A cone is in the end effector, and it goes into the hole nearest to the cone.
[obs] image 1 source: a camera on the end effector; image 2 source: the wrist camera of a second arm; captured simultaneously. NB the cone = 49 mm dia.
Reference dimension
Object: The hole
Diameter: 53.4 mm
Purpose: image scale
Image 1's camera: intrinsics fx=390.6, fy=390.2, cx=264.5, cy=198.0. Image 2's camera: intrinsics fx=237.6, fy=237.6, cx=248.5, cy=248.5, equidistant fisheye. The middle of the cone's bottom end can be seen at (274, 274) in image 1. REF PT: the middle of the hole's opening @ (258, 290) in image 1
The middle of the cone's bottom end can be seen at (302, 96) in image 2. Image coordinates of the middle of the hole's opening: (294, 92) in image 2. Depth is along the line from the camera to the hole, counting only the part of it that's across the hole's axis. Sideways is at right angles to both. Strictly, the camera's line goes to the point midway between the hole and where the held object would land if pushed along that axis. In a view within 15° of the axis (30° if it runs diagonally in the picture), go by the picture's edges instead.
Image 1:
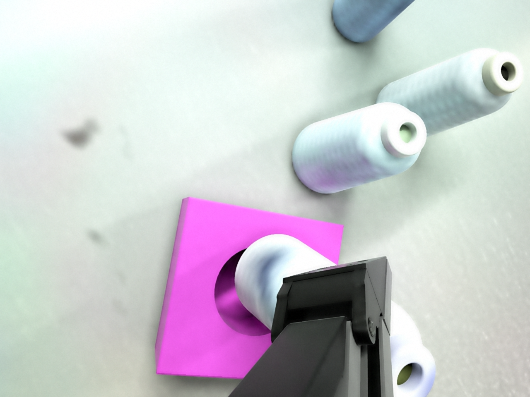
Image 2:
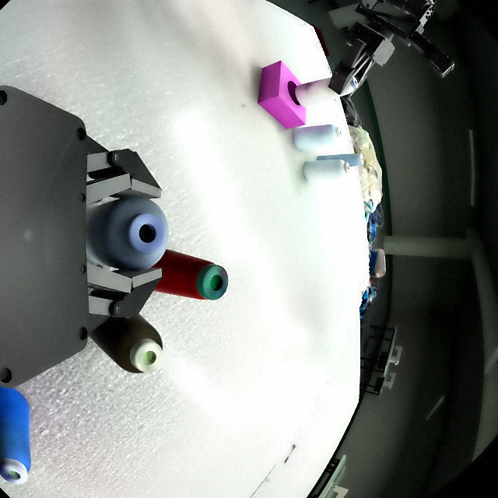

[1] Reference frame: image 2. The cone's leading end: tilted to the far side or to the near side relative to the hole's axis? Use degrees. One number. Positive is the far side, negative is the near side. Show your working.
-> If it were straight, the cone would be seen about 68° from end-on
It's seen about 61° from end-on
Its back end leans 68 - 61 = 7° to the near side, so its leading end points to the far side
Answer: +7

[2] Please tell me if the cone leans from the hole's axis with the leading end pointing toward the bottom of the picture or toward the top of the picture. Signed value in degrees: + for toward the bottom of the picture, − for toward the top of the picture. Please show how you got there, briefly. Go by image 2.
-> Leading end at (302, 96)
50 mm back along its center line: (323, 90)
If it were straight, that would be at (325, 90)
The difference has a component of 0.7 px toward the top of the picture
At about 0.52 px/mm, that's 0.7 / 0.52 = 1.3 mm
Its back end leans asin(1.3 / 50) = 1° that way, so its leading end points toward the bottom of the picture
Answer: +1

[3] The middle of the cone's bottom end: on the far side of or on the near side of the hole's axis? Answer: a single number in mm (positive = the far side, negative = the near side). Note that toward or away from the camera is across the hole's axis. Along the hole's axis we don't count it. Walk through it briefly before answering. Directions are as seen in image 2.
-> Image 2: leading end at (302, 96), hole at (294, 92)
Image 1: leading end at (274, 274), hole at (258, 290)
Let g be the gap along the axis, d the offset away from image 2's camera, and s the offset downward in image 2
s ≈ 11.7 mm
In image 2 it looks 10.8 mm out along the axis: 0.92 g + 0.39 d = 10.8
In image 1 it looks 2.1 mm out along the axis: 0.33 g - 0.9 d + 0.28 s = 2.1
Solving: g = 9.7 mm, d = 4.9 mm
Answer: +4.9

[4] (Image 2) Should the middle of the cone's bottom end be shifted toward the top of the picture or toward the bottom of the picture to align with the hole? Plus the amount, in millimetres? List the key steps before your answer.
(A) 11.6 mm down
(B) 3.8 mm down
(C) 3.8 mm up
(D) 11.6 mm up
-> Leading end at (302, 96), hole at (294, 92)
Gap along the axis ≈ 9.7 mm
Pushed straight in, it lands at (297, 97)
Its miss has a component of 5.7 px toward the bottom of the picture
Scale that way ≈ 0.49 px/mm
Offset = 5.7 / 0.49 = 11.6 mm
Answer: D
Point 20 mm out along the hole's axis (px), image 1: (268, 298)
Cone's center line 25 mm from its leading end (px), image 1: (291, 288)
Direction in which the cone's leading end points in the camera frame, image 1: [-0.34, -0.09, 0.94]
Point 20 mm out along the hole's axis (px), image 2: (303, 90)
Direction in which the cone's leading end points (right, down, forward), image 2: [-0.68, -0.11, 0.73]
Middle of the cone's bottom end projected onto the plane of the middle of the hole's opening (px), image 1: (269, 272)

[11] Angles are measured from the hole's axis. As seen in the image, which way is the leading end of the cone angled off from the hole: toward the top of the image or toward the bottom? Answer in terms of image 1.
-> top

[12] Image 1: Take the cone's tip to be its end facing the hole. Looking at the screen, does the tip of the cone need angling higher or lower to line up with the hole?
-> Lower
